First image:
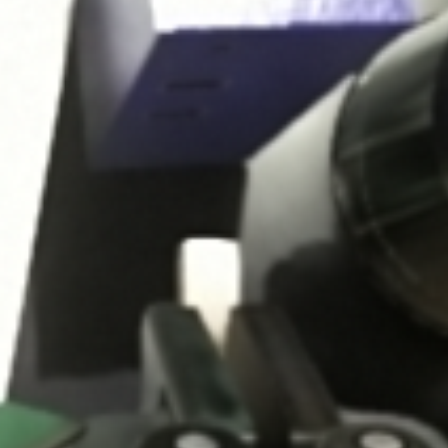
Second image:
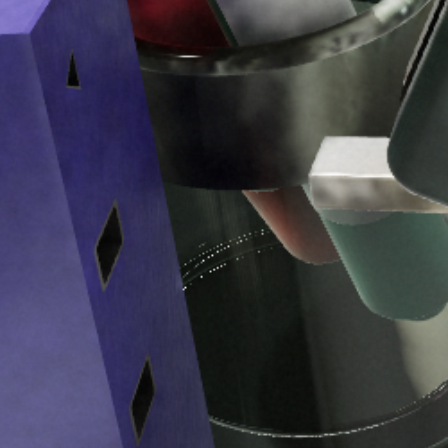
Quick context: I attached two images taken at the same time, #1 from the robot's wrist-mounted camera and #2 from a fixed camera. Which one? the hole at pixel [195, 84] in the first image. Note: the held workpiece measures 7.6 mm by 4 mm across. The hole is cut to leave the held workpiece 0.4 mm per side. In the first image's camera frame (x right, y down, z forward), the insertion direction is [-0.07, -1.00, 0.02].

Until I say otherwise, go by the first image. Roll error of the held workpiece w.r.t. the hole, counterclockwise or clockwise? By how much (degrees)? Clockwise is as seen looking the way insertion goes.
0°
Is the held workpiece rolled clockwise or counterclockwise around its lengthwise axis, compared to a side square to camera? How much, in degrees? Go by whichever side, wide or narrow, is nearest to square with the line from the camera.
Can't tell exactly from this view: probably between 29° clockwise and 5° counterclockwise. A closer look or another angle would help.
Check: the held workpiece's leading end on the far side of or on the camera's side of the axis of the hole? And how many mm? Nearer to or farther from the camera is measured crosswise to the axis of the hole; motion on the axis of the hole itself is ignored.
9 mm to the camera's side
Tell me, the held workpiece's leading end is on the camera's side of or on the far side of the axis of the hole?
camera's side
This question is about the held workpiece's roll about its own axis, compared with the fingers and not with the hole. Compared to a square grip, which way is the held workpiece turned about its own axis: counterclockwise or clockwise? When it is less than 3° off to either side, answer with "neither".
neither
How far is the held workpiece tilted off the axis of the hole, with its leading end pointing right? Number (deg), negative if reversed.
+5
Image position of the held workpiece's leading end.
[209, 242]
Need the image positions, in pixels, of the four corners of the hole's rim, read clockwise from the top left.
[168, 82], [227, 79], [221, 87], [163, 89]
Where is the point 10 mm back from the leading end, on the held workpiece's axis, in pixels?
[208, 319]
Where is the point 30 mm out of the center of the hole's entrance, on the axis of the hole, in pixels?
[214, 298]
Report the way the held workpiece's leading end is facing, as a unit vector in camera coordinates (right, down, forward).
[0.02, -1.00, 0.00]
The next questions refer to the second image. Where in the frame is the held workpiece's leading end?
[317, 171]
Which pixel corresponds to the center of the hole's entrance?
[109, 244]
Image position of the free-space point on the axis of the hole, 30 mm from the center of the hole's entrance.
[400, 240]
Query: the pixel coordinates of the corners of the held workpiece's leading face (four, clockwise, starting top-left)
[322, 134], [327, 168], [311, 210], [306, 174]
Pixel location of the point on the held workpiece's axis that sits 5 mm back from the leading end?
[369, 173]
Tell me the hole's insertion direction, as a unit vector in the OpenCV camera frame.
[-0.94, 0.07, 0.33]
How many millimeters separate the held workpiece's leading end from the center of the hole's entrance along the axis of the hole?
23 mm
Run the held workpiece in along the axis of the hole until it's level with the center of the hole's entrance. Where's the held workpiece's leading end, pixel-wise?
[89, 178]
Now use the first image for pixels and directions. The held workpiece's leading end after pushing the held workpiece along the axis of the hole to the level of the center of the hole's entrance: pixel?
[193, 70]
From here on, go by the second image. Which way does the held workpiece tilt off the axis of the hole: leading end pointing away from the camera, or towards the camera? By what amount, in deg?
4° away
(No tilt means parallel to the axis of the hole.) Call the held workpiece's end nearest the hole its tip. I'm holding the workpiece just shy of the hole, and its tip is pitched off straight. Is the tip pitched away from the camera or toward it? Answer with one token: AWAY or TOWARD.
AWAY
